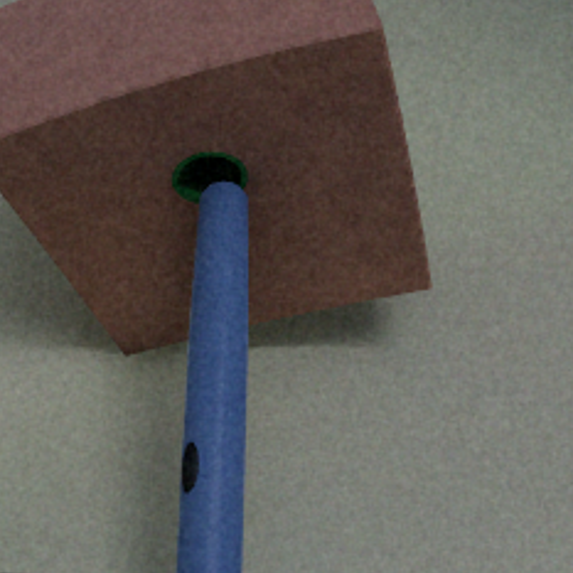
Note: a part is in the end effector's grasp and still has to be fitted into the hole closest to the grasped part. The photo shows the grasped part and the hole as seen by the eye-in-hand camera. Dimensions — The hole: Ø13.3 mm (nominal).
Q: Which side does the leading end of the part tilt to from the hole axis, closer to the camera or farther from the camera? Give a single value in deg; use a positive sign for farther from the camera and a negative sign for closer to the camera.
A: -10
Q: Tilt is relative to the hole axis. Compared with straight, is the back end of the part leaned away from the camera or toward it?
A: Away from the camera
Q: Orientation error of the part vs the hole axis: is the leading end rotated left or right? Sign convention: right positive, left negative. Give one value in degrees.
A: 7
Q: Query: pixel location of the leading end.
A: (224, 191)
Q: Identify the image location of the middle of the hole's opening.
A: (209, 178)
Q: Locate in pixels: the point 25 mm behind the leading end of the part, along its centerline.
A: (220, 291)
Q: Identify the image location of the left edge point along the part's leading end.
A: (201, 191)
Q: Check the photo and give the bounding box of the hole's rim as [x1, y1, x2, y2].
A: [177, 155, 241, 200]
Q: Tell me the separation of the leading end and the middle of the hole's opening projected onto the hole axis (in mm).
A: 2
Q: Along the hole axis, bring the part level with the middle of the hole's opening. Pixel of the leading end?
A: (223, 183)
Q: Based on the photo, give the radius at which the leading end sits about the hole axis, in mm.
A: 3
